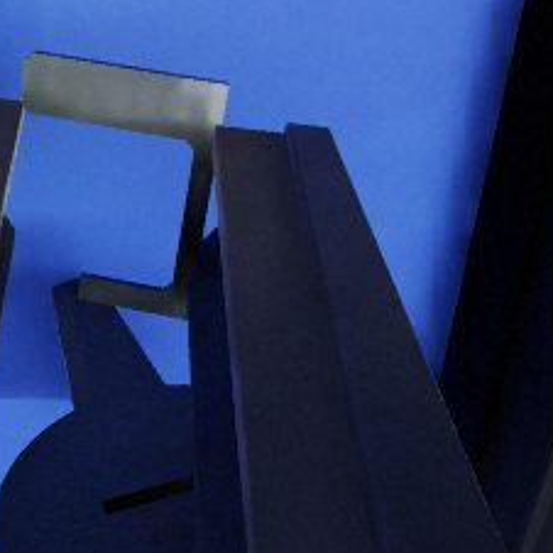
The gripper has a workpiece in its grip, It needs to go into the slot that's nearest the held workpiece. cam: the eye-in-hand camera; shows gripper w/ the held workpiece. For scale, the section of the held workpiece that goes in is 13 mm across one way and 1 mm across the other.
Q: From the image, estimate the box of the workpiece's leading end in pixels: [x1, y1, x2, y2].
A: [77, 293, 188, 320]
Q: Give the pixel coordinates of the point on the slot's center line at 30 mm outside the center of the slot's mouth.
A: (127, 277)
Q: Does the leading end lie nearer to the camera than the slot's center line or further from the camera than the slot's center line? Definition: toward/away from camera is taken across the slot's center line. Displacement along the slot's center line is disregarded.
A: Further
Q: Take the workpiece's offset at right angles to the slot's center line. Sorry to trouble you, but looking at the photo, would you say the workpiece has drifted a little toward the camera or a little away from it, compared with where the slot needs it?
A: away
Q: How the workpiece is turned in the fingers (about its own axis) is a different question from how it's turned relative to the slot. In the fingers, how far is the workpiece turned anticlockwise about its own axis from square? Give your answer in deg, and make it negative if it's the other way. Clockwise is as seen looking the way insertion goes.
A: -8
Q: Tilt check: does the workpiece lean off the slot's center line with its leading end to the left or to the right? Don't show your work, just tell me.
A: Left
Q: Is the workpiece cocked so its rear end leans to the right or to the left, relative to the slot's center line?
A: Right
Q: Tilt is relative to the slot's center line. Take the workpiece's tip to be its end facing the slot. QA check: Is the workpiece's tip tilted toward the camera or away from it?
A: The tip is tilted 3° away from the camera.
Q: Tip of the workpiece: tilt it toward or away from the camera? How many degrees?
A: Toward, 3°
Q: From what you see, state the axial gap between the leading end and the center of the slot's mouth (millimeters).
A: 25
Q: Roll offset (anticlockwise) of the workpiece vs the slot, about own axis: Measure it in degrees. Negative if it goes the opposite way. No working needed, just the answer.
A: -23
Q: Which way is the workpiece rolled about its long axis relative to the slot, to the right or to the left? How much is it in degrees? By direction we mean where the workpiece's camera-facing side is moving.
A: 23 degrees left
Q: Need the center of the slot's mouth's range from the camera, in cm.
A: 12.5 cm
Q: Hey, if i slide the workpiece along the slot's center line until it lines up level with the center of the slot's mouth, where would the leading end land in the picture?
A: (160, 482)
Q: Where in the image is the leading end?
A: (133, 307)
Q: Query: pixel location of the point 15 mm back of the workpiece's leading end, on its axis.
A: (150, 191)
